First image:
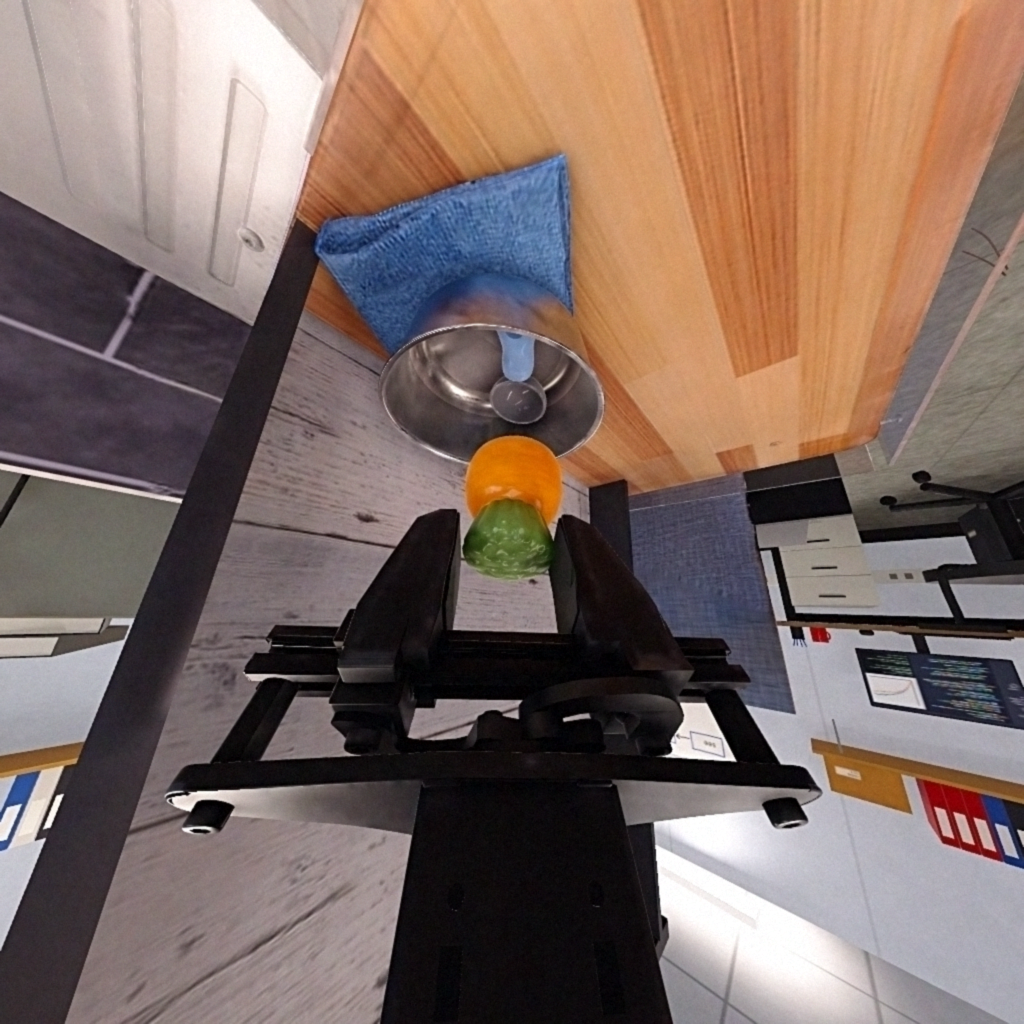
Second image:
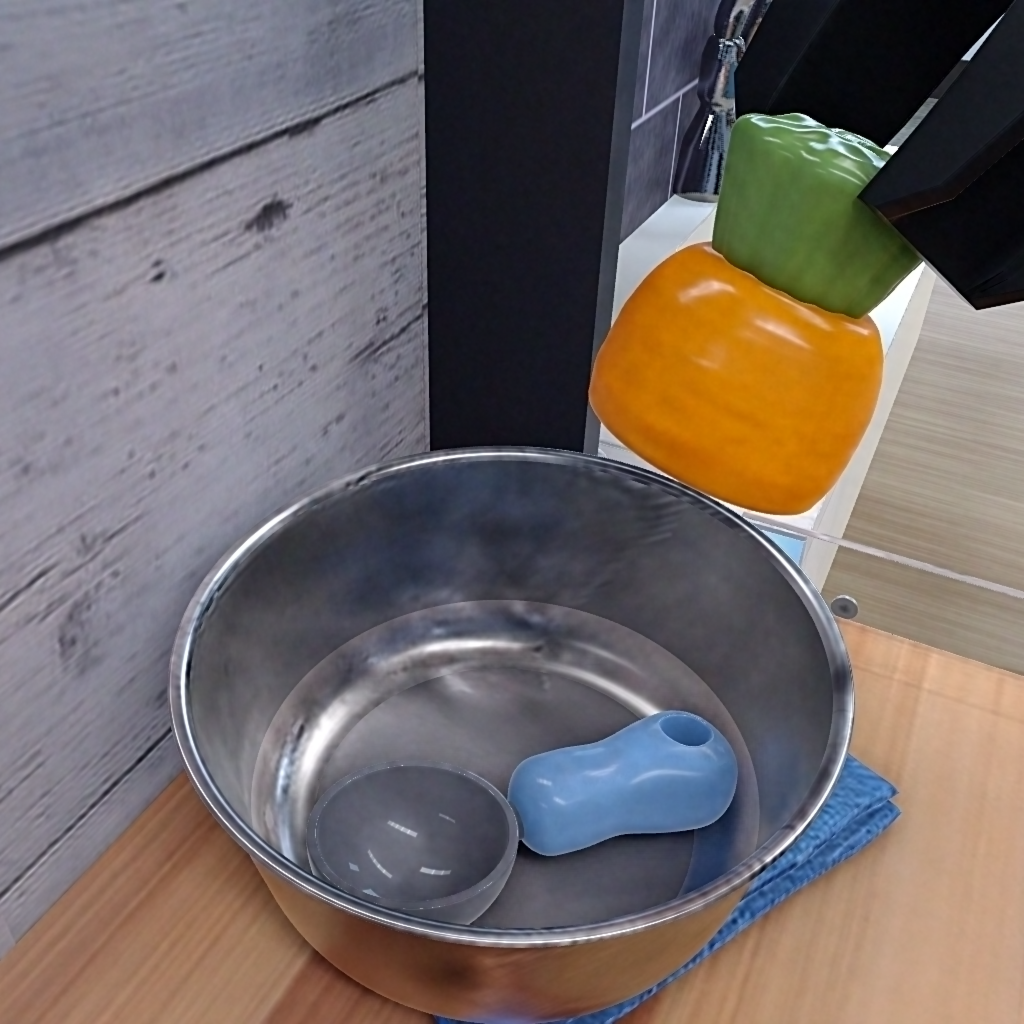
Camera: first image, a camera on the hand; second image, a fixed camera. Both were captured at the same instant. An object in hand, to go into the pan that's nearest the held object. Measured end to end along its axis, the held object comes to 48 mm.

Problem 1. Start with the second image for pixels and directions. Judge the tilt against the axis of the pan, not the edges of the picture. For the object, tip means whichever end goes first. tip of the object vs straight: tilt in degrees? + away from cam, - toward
-12°

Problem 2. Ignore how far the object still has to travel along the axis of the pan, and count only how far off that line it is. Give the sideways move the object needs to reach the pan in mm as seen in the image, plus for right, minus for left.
-25 mm

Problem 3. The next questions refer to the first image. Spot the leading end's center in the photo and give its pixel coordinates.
[514, 468]

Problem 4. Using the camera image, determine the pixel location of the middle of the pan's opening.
[494, 419]

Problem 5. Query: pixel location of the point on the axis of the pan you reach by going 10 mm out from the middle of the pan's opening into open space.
[493, 436]

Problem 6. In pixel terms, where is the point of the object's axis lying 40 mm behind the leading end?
[511, 546]

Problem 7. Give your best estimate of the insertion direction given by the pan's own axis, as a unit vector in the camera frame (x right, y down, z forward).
[0.04, -0.95, 0.30]

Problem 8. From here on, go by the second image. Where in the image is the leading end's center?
[695, 455]

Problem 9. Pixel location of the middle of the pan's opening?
[515, 634]

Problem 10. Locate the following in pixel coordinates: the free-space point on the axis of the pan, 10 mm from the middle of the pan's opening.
[517, 590]

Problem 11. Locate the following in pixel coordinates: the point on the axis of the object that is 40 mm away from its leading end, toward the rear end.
[834, 200]

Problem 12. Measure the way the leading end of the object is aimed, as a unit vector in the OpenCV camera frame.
[-0.38, 0.82, 0.43]

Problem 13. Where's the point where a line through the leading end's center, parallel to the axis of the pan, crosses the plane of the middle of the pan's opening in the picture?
[663, 647]

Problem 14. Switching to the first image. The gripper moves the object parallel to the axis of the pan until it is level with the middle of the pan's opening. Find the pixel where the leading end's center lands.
[517, 391]

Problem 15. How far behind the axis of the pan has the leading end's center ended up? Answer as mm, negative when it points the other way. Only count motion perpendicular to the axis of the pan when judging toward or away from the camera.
-23

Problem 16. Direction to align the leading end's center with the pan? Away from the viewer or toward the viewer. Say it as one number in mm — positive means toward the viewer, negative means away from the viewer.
-23

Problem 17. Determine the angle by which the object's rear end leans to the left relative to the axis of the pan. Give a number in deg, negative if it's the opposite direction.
1

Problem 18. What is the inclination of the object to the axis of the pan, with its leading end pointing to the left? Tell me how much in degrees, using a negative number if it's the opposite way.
-1
